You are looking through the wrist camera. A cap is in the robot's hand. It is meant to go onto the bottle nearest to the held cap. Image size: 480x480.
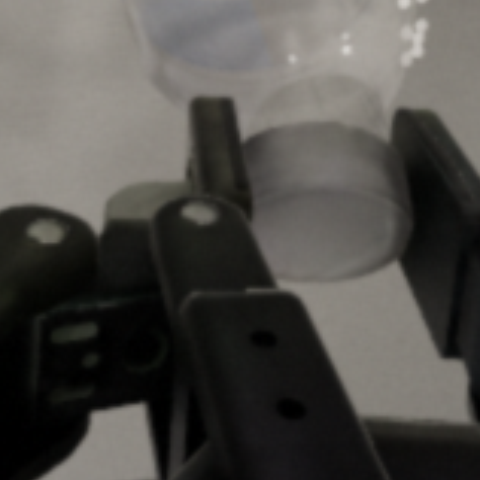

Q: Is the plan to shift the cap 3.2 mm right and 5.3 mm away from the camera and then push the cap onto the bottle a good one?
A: No. Swing the cap's rear end 11° right and 10° towards the camera, pivoting on its leading end. Then make that move, and guide it straight on.
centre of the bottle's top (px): (329, 165)
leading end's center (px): (311, 172)
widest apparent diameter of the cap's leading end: 184 px
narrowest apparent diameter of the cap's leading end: 102 px
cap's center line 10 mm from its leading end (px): (316, 228)
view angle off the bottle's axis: 46°
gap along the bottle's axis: 5.3 mm
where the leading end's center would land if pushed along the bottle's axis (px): (303, 149)
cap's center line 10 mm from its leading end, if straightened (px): (326, 218)
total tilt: 15°
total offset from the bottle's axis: 6.2 mm
